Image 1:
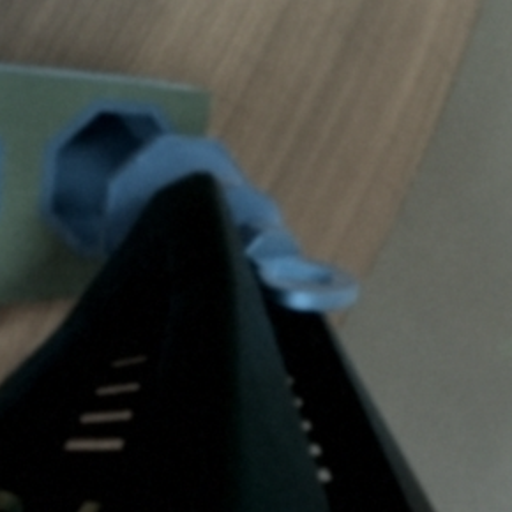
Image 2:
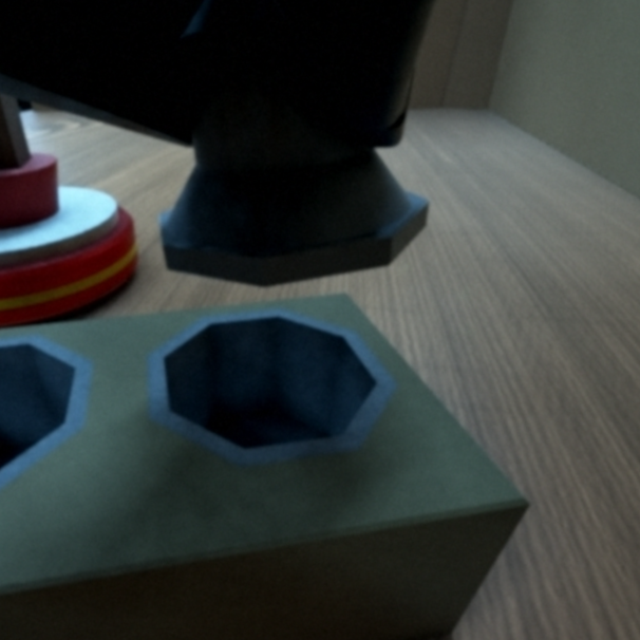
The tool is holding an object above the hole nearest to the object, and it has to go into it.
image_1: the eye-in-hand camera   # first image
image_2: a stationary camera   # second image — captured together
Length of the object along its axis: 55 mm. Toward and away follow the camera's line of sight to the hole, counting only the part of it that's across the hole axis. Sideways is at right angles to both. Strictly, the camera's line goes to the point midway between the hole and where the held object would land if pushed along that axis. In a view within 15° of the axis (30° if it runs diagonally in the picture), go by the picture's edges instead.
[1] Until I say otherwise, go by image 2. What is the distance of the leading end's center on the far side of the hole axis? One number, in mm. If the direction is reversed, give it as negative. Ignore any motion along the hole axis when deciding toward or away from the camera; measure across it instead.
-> -1
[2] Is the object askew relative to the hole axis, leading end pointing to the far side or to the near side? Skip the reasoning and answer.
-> near side
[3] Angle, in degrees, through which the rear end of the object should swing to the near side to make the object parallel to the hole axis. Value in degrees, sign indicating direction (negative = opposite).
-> 2
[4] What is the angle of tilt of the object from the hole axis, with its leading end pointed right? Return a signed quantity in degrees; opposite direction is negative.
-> 5
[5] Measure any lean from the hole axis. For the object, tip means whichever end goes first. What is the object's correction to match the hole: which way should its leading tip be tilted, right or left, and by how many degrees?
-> Left, 5 degrees
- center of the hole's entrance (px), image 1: (118, 181)
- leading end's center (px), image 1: (174, 214)
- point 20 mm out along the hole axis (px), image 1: (153, 202)
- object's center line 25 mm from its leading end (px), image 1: (233, 246)
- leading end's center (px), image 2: (284, 233)
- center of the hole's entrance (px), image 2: (264, 369)
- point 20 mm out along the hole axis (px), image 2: (268, 272)
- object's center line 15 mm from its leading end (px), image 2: (279, 124)
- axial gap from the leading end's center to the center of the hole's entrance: 27 mm
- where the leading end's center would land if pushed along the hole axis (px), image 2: (276, 371)
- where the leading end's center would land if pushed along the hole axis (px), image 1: (124, 185)
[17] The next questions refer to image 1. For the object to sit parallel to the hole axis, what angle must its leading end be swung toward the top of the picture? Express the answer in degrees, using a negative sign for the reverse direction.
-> 1
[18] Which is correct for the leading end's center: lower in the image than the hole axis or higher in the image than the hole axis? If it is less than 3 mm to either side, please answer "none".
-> none
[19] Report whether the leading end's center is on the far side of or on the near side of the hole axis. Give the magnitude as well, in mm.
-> far side, 2 mm
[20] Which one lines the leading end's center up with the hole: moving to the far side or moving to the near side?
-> near side
